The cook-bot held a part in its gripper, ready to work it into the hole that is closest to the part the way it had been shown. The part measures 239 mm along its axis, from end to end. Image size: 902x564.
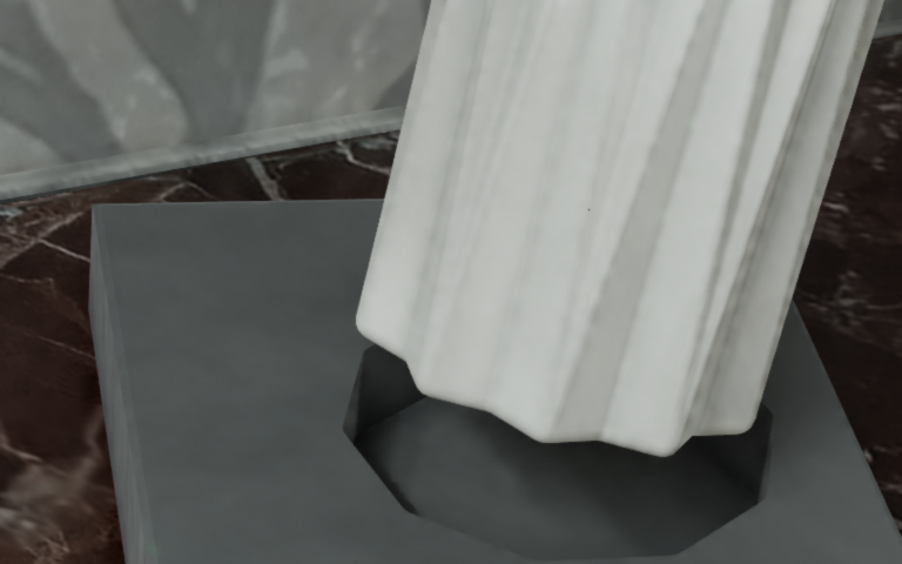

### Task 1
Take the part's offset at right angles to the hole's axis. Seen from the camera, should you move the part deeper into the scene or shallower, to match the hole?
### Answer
Deeper
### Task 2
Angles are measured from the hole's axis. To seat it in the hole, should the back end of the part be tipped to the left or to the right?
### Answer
left
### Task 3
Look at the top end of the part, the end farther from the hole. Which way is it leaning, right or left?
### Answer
Right
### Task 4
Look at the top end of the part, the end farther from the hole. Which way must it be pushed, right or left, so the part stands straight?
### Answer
Left
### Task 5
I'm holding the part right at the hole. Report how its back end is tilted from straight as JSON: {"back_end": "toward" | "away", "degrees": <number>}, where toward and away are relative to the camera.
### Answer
{"back_end": "away", "degrees": 12}
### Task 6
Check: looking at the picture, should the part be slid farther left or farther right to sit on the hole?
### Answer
Farther right
